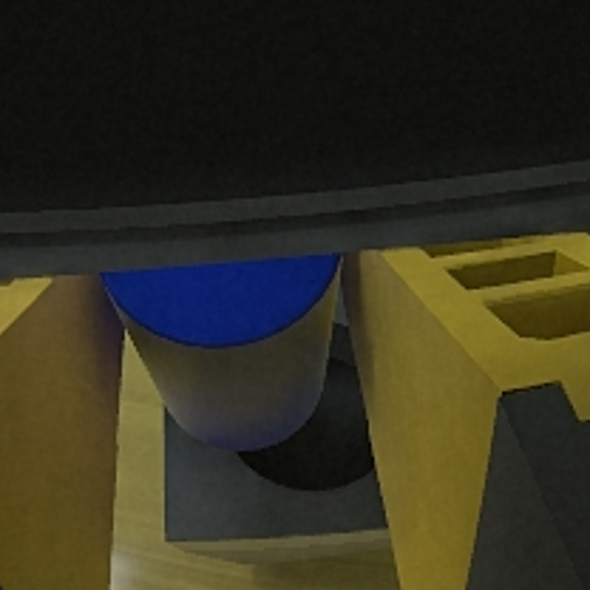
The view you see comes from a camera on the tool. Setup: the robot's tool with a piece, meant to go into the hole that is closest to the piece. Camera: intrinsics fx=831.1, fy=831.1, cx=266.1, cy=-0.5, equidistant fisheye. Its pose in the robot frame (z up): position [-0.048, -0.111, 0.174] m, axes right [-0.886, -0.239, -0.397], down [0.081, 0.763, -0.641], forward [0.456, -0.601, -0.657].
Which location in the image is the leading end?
(241, 373)

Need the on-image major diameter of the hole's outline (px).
184 px

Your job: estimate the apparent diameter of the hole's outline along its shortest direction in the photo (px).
170 px

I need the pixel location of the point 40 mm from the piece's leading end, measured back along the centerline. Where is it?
(226, 286)

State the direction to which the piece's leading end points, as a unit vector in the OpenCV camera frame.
[0.02, 0.67, 0.74]

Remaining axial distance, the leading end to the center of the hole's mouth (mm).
Hard to tell from nearly end-on: about 0 to 7 mm. A side view would settle it.

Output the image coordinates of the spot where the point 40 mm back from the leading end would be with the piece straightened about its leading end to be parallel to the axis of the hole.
(225, 288)

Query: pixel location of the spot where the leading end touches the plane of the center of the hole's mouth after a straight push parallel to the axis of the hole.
(242, 376)

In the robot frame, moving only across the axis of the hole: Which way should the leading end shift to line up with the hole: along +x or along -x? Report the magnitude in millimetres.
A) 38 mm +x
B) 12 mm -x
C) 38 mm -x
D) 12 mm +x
B

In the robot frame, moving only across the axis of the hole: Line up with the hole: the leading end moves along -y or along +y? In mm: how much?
+y, 2 mm

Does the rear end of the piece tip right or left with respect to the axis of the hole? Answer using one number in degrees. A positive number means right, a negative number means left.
0

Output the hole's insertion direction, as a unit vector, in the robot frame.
[0.37, 0.06, -0.93]

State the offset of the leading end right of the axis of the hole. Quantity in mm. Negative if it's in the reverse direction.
-12

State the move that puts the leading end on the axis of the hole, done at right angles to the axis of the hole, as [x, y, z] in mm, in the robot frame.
[-12.2, 2.1, -4.8]

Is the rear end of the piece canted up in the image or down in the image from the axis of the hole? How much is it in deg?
0 deg

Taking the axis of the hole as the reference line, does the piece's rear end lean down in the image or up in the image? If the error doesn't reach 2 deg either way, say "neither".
neither

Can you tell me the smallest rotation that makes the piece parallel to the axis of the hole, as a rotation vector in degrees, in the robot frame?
[0, 0, 0]

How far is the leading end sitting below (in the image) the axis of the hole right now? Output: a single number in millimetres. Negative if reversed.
-5

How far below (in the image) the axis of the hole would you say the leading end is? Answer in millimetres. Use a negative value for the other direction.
-5

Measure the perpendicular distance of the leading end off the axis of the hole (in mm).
13 mm
